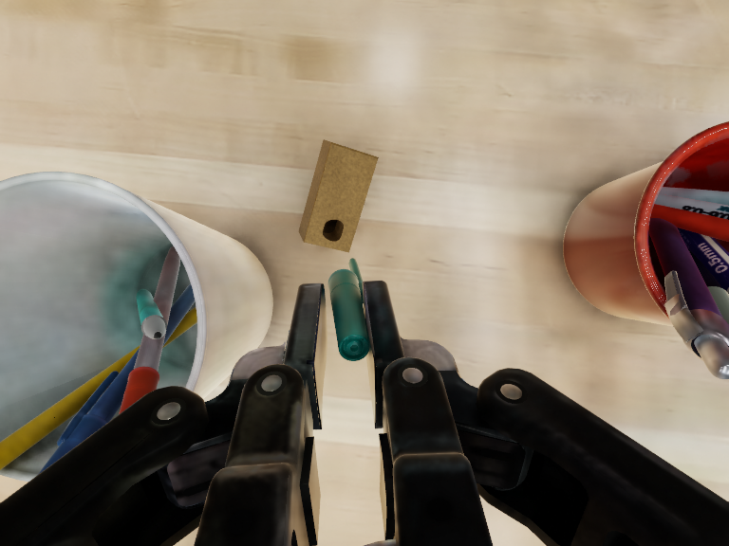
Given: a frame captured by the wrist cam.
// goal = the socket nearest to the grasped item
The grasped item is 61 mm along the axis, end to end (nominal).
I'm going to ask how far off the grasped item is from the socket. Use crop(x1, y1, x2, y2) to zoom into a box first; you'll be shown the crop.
crop(310, 210, 410, 310)
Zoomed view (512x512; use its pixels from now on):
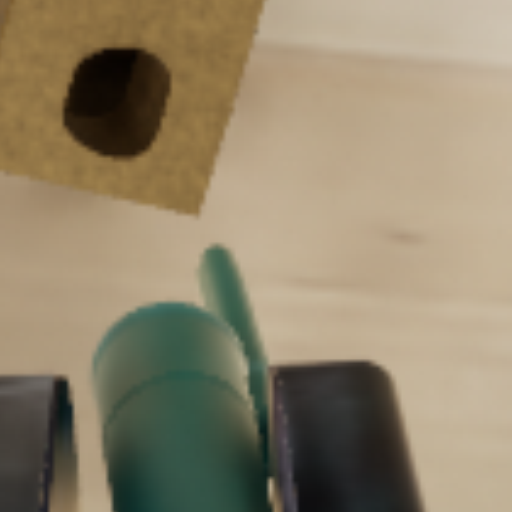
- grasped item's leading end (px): x=214, y=262
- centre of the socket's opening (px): x=116, y=102

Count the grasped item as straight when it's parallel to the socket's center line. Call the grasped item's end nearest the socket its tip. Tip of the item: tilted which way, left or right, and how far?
9.1° to the right

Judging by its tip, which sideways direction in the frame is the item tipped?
Right
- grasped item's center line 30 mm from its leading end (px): x=252, y=440
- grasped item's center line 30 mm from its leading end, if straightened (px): x=329, y=420
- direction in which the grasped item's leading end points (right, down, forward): [-0.10, -0.38, 0.92]

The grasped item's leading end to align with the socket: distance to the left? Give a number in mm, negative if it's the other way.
0.8

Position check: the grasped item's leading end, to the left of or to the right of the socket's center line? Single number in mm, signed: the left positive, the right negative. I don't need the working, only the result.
-0.8
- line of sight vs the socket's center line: 18.4°

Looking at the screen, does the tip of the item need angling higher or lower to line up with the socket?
Lower
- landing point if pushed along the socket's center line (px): x=126, y=141

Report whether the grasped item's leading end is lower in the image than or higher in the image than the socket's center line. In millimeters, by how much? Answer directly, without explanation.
lower, 3.6 mm

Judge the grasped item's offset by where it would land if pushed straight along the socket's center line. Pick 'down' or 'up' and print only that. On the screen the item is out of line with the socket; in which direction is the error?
down
